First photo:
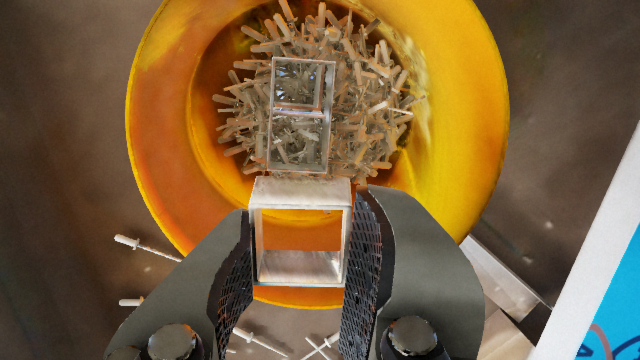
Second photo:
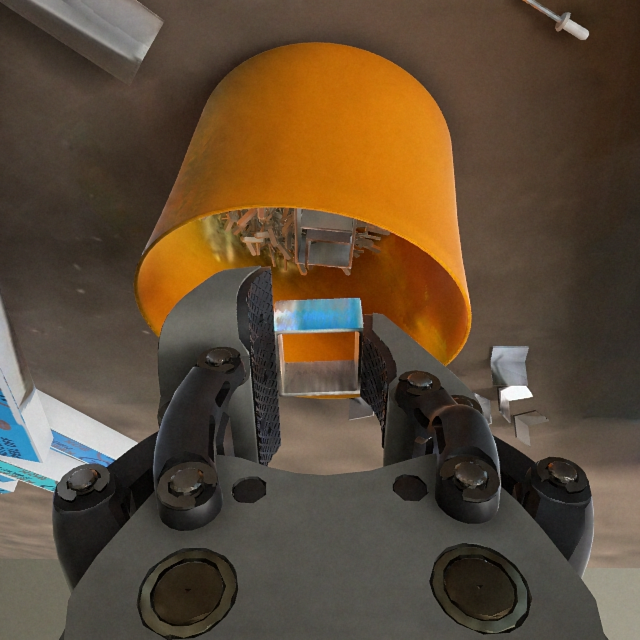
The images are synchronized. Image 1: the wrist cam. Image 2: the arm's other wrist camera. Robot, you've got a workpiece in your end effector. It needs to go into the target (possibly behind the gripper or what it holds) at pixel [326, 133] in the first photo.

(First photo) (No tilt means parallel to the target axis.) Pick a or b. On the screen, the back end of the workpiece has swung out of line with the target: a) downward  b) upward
a
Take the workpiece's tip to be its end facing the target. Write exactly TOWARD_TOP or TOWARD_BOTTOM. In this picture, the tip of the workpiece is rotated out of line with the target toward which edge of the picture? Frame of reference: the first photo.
TOWARD_TOP
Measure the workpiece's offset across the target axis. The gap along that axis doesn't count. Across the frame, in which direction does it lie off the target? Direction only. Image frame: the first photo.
left
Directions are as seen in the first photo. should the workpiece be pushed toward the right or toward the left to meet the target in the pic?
toward the right
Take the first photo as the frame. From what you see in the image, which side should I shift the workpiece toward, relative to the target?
The right
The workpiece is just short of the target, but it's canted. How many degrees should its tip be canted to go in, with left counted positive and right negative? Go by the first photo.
+7°
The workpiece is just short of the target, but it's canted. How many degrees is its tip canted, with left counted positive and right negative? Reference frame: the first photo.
-7°
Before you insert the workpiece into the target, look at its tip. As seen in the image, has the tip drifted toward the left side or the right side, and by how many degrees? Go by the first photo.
The right side, 7 degrees
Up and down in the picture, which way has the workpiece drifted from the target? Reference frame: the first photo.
Down
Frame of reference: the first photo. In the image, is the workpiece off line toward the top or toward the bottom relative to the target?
Toward the bottom
